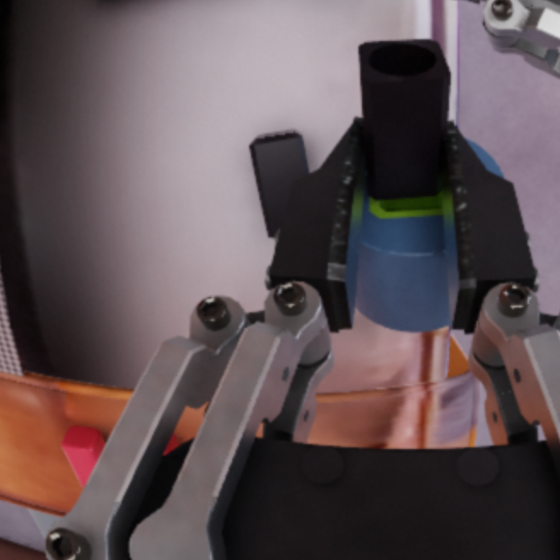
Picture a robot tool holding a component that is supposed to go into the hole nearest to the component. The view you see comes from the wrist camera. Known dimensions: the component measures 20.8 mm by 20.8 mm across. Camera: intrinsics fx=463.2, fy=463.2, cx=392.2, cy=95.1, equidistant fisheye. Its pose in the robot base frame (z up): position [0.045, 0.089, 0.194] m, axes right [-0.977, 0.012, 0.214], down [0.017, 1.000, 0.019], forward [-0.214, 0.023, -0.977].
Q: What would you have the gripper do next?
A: Roll the component 3° clockwise, as seen from its tail end. Move the component 3.8 mm right. Then guide it straight in.
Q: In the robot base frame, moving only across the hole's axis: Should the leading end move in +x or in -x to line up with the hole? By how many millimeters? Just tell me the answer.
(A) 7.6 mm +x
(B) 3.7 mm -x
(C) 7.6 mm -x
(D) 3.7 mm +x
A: B
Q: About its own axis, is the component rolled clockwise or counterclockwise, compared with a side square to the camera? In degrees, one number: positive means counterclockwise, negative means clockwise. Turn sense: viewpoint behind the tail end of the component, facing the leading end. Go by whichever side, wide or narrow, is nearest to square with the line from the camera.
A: 6
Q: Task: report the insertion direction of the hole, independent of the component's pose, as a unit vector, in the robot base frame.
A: [-0.14, 0.84, -0.52]
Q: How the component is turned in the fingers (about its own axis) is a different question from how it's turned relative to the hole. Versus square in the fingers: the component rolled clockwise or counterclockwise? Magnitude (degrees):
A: 7° counterclockwise
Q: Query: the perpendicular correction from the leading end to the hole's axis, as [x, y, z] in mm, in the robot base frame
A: [-3.7, 0.1, 1.2]
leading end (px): (402,177)
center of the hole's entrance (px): (415,181)
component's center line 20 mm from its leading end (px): (402,121)
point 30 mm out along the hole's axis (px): (415,96)
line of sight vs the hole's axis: 45°
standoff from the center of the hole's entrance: 1.5 mm
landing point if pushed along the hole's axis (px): (402,181)
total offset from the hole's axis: 3.9 mm
